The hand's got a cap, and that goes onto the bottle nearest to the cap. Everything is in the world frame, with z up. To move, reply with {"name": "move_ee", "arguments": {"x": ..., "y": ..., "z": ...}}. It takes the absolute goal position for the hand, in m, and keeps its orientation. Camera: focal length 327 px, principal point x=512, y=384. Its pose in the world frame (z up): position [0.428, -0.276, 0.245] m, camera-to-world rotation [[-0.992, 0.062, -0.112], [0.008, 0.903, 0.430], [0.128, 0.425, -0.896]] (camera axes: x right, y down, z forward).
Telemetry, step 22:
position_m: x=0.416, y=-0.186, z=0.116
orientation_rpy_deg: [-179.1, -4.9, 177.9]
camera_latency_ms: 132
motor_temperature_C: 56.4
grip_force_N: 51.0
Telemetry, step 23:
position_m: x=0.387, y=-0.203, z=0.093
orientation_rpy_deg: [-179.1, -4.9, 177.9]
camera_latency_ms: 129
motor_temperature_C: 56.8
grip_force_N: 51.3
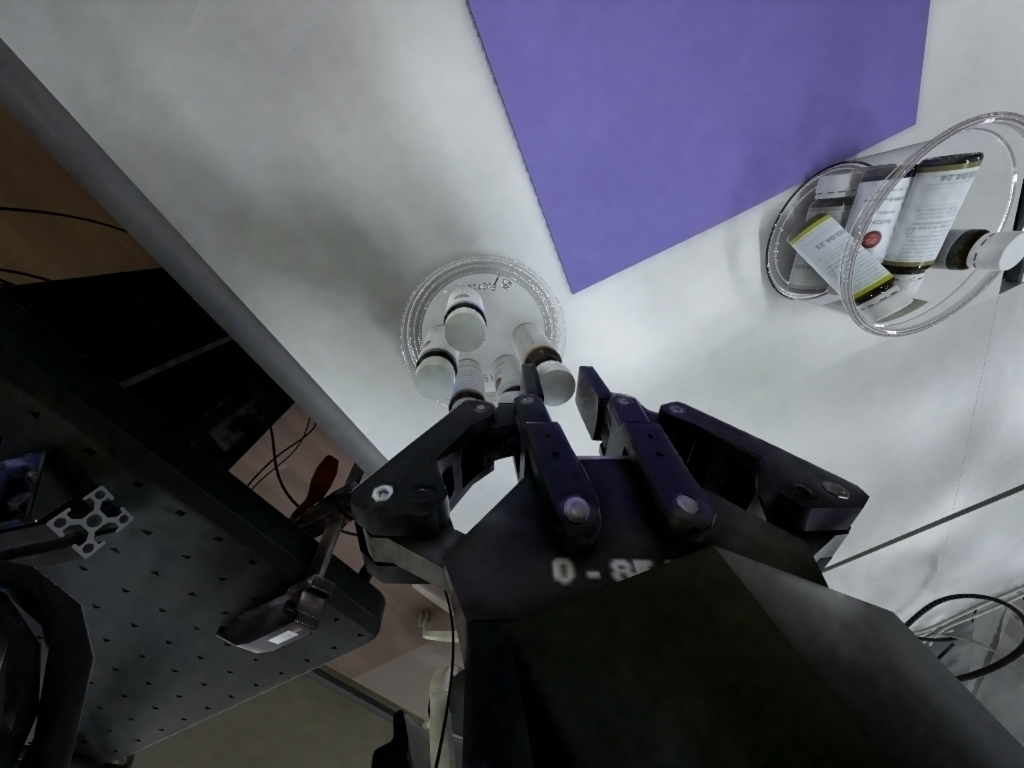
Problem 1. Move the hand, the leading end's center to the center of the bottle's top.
{"name": "move_ee", "arguments": {"x": 0.386, "y": -0.201, "z": 0.081}}
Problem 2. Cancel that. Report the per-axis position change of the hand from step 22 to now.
x=-0.029, y=-0.017, z=-0.023
